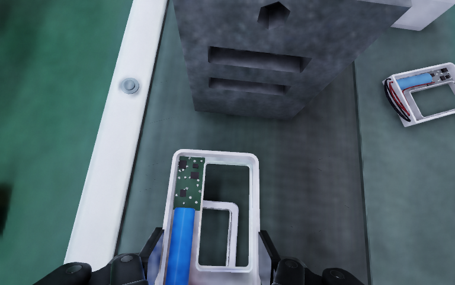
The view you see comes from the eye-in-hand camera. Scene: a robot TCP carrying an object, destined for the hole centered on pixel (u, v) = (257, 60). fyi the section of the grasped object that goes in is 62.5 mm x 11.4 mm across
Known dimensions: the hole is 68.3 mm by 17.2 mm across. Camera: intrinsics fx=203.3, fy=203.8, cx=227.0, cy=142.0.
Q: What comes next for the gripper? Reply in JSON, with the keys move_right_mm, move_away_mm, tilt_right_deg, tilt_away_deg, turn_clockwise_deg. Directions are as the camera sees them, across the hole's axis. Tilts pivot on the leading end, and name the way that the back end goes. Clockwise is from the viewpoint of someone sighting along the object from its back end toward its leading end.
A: {"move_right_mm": 25.1, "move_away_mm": -31.3, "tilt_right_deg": -2, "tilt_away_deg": 4, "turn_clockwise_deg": 0}
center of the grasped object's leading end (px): [216, 153]
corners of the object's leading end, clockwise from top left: [178, 148], [254, 153], [252, 157], [180, 152]
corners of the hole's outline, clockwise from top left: [207, 45], [312, 58], [301, 73], [208, 62]
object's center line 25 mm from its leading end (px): [214, 186]
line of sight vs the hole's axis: 54°
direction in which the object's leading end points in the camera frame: [0.04, -0.95, 0.32]
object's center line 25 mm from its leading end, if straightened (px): [213, 186]
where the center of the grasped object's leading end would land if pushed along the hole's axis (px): [222, 82]
